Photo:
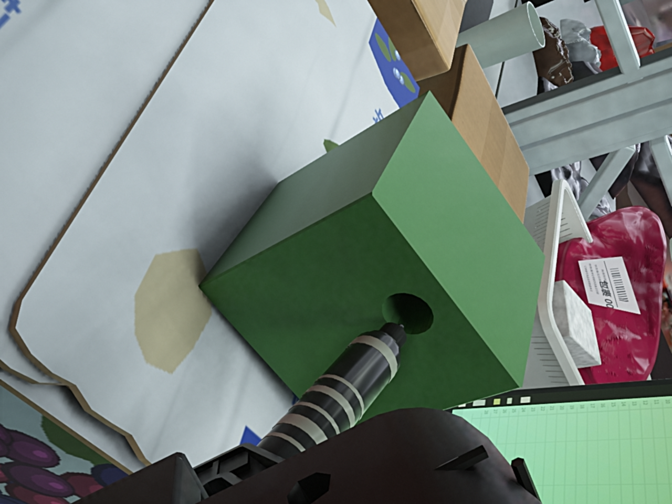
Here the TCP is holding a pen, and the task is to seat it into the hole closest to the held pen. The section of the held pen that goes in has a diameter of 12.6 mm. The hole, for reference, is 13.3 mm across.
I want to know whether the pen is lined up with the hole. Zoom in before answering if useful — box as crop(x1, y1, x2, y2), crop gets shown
crop(270, 244, 530, 504)
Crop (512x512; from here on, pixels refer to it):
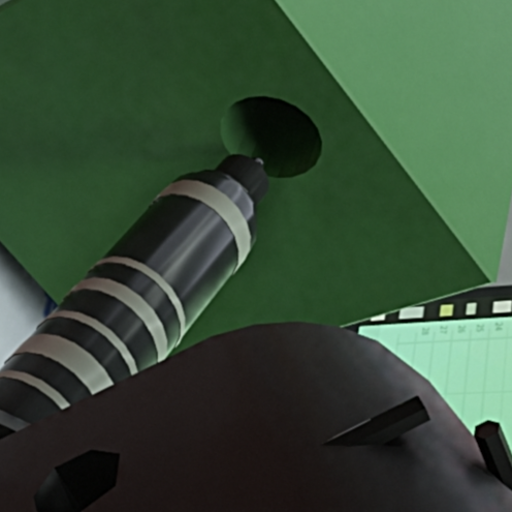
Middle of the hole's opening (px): [270, 137]
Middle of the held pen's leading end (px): [258, 160]
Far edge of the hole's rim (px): [256, 173]
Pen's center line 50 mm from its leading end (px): [41, 415]
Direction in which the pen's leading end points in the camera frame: [0.51, -0.44, 0.74]
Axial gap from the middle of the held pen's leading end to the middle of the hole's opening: 0.0019 m
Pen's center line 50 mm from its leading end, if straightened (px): [133, 479]
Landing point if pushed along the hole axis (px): [262, 150]

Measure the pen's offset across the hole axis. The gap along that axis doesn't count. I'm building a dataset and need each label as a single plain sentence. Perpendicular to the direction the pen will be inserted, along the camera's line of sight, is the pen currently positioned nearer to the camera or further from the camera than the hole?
It is positioned further from the camera.

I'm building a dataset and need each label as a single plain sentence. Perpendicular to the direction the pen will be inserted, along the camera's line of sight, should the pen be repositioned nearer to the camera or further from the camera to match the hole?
It should be repositioned nearer to the camera.

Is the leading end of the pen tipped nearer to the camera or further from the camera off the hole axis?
Further

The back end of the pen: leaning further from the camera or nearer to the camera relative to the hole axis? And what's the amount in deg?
Nearer, 2°
